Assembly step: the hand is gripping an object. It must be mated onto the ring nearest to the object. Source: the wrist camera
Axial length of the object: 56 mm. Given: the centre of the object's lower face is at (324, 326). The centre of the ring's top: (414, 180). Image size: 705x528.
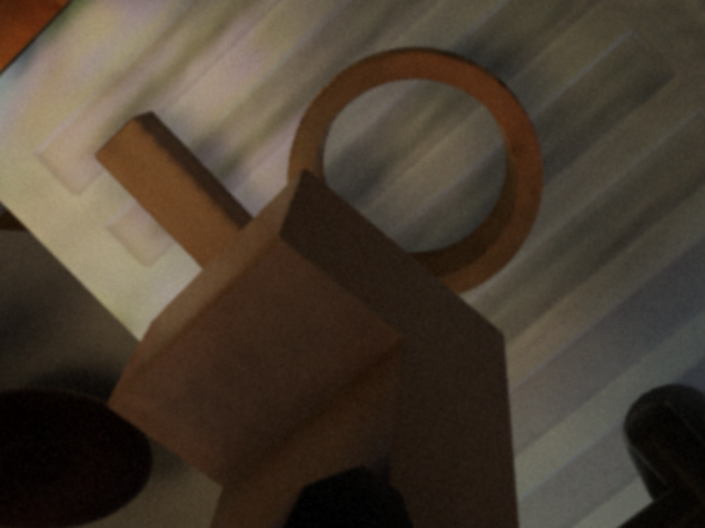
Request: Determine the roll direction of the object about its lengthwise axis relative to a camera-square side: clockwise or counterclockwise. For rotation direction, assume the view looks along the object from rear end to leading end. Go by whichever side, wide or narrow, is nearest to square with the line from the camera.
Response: Clockwise
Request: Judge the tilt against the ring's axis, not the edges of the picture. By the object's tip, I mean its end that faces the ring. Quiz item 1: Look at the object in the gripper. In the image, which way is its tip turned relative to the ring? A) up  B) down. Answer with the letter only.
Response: A
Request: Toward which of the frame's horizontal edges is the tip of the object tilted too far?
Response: Toward the top edge
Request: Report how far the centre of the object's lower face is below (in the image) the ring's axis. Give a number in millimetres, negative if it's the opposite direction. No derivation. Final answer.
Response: 9.5
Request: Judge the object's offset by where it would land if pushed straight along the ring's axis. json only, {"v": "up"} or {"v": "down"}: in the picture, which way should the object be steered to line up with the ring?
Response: {"v": "up"}
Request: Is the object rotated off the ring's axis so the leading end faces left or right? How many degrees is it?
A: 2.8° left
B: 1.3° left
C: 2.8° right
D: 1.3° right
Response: C
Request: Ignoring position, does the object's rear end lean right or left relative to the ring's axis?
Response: Left
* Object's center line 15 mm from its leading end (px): (303, 417)
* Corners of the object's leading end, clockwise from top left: (305, 164), (506, 333), (341, 461), (150, 320)
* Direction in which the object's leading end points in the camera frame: [0.10, -0.45, 0.89]
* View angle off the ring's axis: 11.1°
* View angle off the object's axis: 36.9°
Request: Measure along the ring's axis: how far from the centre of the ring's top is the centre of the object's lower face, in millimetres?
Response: Can't tell exactly from nearly end-on: roughly 37 to 51 mm. A look from the side would help.
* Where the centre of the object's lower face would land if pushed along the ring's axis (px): (348, 239)
